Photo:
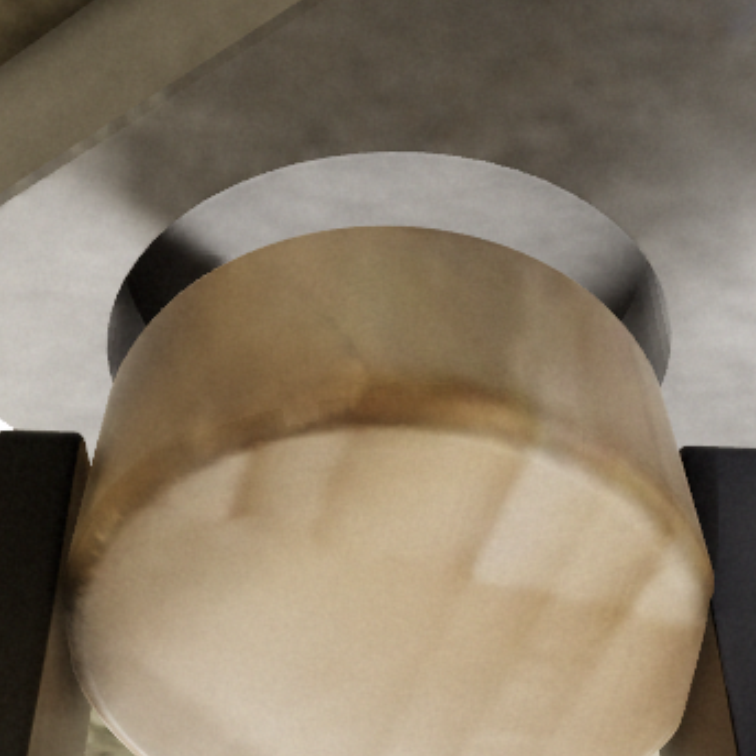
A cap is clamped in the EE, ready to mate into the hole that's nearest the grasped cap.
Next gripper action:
Tilt the cap's tail end 12° further from the camera, pivoting on its leading end. Shift the cap 0.0025 m further from the camera. Then guide it straight in.

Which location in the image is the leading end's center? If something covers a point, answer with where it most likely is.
(379, 461)

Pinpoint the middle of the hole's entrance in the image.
(383, 369)

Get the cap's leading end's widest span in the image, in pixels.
562 px

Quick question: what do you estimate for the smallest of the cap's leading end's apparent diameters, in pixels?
427 px

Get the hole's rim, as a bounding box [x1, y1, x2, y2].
[107, 152, 669, 528]

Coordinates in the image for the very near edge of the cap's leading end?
(374, 220)

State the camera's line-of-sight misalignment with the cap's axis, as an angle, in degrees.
41°

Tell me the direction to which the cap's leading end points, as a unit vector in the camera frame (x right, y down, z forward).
[0.08, -0.60, 0.80]

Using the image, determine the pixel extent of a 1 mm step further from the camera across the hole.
6.8

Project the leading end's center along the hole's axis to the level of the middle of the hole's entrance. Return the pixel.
(377, 352)

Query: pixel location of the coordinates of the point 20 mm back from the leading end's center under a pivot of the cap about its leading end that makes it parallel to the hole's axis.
(384, 661)
